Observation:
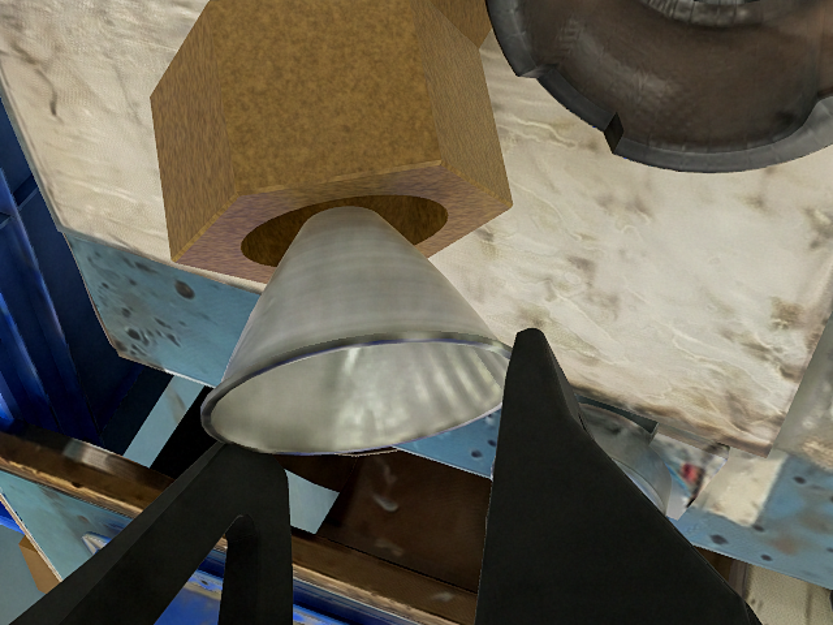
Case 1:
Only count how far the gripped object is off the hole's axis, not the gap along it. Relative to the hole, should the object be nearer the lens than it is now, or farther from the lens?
Farther

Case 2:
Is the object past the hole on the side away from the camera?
No

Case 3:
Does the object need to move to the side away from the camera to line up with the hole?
Yes

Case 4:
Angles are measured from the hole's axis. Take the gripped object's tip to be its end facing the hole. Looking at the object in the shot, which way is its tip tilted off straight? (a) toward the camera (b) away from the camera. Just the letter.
b

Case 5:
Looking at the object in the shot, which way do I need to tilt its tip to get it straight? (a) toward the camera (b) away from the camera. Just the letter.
a
